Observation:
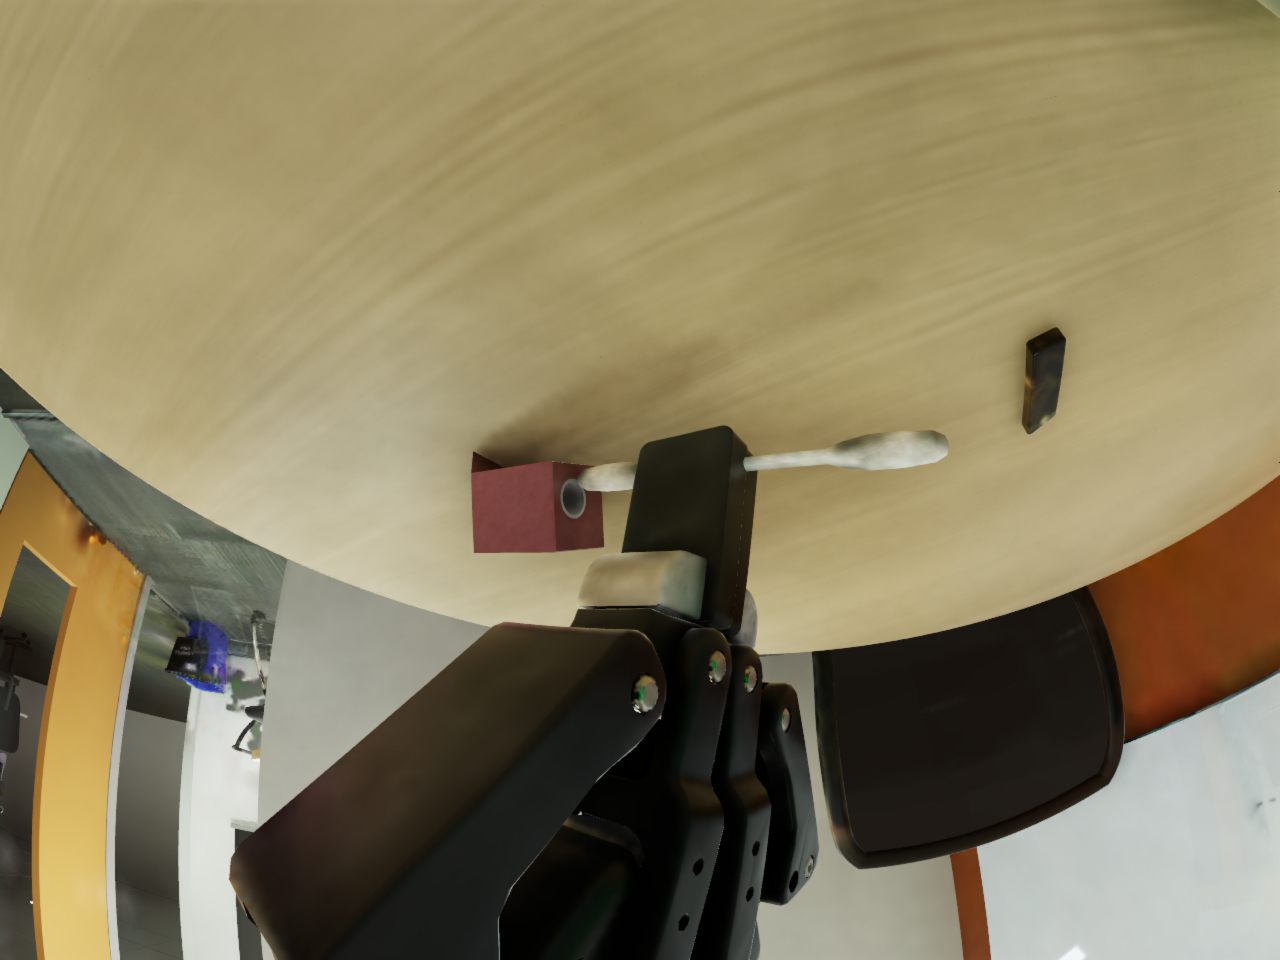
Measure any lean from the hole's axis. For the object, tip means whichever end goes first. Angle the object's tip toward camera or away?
toward

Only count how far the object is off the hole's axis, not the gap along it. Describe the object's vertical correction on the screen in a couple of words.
Move it down

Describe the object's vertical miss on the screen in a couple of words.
Too far up

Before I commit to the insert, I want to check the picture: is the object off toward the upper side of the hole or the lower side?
It's off toward the upper side in the picture.

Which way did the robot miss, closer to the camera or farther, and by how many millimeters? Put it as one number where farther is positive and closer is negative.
+2.5 mm

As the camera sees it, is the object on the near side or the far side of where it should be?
the far side
